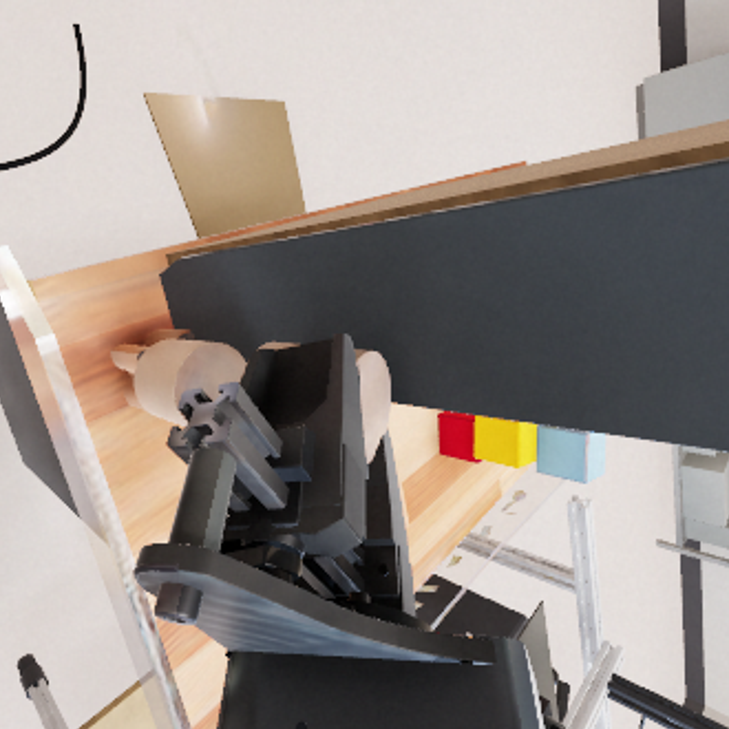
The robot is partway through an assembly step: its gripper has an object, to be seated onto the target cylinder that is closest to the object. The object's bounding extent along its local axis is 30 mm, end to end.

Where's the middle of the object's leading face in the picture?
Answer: [269, 392]
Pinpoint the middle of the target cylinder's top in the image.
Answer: [214, 387]
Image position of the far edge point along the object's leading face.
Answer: [296, 398]
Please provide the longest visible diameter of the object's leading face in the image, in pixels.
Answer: 103 px
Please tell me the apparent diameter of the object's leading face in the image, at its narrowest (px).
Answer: 59 px
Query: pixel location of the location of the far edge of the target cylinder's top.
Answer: [250, 394]
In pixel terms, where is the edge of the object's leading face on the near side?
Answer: [238, 385]
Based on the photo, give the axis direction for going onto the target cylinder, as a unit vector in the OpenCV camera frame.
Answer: [-0.63, -0.04, 0.77]
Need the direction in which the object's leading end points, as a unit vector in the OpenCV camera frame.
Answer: [-0.81, -0.07, 0.58]
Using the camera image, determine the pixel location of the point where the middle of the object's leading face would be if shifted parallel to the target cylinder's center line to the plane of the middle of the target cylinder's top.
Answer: [216, 382]
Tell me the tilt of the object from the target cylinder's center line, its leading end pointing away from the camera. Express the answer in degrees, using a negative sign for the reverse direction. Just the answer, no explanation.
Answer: -15
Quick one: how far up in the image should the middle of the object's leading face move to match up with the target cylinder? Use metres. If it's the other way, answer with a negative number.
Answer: -0.002
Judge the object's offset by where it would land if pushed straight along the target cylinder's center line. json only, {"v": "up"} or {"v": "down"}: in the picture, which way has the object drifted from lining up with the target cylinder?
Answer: {"v": "up"}
